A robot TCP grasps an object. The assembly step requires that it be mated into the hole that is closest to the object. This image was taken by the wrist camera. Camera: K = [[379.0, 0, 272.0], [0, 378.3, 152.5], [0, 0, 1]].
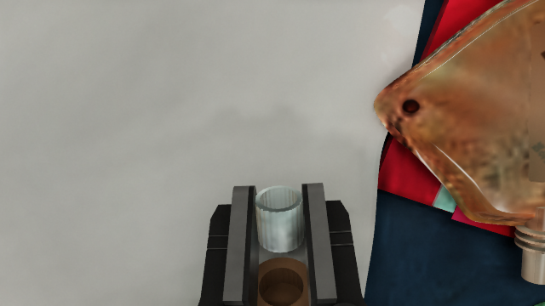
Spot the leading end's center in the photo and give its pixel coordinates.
[281, 238]
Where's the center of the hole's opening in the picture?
[281, 286]
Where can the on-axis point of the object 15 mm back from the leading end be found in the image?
[278, 201]
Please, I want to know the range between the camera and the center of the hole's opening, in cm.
14.7 cm
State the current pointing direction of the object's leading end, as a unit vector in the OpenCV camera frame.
[0.06, 0.89, 0.45]
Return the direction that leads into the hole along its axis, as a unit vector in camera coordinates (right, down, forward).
[0.08, 0.80, 0.59]
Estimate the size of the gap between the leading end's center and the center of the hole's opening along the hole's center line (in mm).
21.0 mm
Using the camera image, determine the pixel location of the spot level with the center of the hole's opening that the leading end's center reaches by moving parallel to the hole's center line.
[284, 275]
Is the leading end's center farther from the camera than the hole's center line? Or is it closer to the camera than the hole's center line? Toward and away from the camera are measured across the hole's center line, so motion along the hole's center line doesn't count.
farther
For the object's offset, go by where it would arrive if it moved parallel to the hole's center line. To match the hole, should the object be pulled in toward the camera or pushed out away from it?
Pulled in
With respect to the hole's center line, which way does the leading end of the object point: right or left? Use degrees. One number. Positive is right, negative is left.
-2
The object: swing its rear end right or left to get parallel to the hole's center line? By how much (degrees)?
left, 2 degrees
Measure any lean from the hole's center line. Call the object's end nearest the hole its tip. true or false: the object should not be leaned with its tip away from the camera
false
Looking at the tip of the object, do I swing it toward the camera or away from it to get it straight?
Away
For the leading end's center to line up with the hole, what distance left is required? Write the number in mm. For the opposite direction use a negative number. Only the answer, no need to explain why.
1.8
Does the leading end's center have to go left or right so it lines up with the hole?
left
